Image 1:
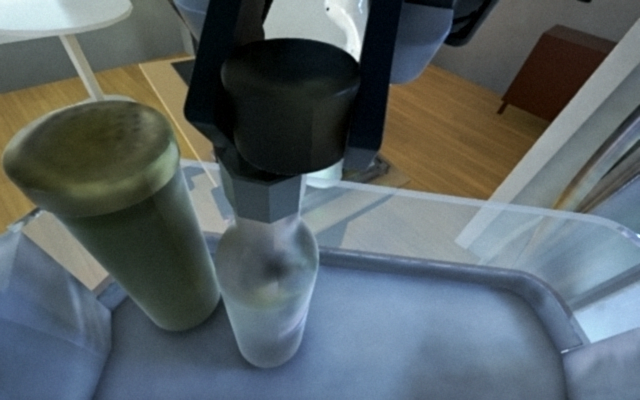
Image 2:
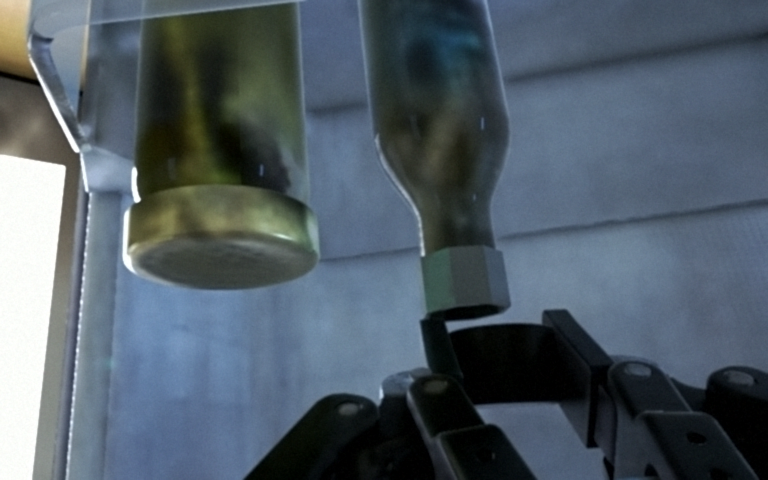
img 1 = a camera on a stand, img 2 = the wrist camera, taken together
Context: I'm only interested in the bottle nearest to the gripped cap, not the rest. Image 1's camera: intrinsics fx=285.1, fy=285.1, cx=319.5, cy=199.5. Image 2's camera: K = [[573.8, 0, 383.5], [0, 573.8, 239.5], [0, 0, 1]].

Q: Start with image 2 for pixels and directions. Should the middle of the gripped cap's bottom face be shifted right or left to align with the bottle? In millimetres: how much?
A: 8.0 mm left

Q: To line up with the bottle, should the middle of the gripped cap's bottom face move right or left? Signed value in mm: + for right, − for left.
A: -8.0
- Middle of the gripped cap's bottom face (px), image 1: [294, 137]
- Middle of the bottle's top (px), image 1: [265, 153]
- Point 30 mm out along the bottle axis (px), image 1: [261, 39]
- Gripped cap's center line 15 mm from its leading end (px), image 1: [294, 83]
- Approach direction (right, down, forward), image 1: [-0.12, 0.65, 0.75]
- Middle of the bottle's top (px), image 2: [466, 313]
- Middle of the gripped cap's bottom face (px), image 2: [498, 332]
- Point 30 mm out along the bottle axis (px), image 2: [482, 423]
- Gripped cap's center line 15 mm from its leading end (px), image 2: [503, 387]
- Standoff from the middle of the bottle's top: 6.5 mm
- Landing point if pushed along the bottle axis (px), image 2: [494, 309]
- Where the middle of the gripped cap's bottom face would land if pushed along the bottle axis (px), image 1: [293, 155]

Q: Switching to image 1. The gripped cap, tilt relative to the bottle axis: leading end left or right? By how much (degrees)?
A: 3° right

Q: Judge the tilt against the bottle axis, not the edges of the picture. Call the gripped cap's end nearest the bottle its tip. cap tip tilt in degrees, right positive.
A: 3
